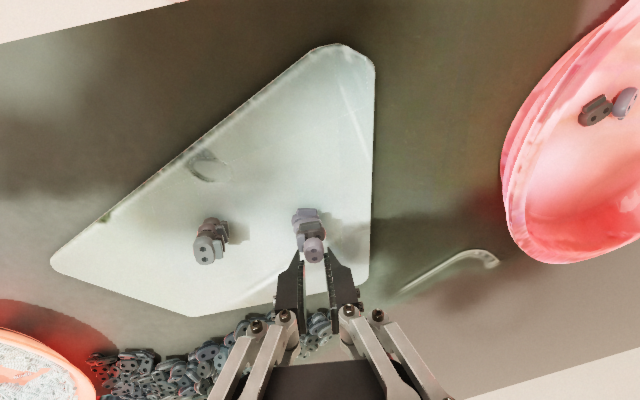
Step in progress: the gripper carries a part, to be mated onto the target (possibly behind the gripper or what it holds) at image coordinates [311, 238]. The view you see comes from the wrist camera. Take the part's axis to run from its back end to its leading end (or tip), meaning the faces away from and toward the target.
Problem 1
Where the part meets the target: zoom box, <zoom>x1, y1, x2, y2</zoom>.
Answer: <zoom>260, 190, 360, 290</zoom>
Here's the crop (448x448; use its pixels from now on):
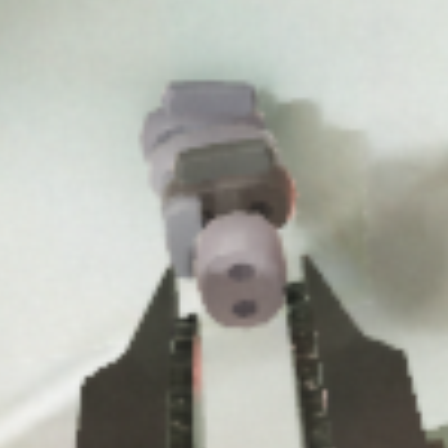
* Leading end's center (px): (239, 253)
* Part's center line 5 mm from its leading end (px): (241, 279)
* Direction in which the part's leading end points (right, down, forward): [-0.08, -0.66, 0.74]
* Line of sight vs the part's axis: 51.0 deg
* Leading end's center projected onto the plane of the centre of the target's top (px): (231, 216)

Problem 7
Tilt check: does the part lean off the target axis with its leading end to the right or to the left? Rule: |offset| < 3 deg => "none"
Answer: Right

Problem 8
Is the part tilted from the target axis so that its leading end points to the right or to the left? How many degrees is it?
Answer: 7.0 deg right

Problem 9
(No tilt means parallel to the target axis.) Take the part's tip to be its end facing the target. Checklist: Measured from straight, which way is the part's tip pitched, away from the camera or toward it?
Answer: The tip is pitched 8.1° toward the camera.

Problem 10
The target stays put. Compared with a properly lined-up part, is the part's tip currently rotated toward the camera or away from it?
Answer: The tip is rotated 8.1° toward the camera.
